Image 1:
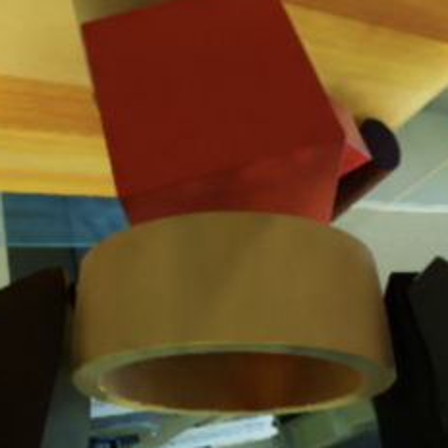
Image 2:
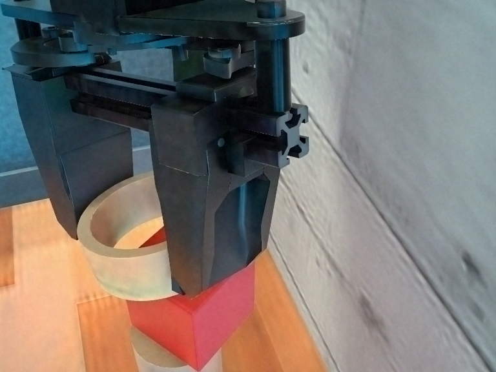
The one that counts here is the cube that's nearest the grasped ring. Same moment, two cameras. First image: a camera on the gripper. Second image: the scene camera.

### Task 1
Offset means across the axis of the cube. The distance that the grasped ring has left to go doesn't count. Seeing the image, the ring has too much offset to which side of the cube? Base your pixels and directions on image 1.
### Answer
The left
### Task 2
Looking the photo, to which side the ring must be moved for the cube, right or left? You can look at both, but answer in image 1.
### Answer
Right
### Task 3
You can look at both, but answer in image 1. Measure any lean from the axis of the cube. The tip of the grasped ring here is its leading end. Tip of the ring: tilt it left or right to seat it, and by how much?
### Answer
Left by 13.9°
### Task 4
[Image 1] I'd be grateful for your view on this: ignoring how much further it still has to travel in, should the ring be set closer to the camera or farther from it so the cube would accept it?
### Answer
closer
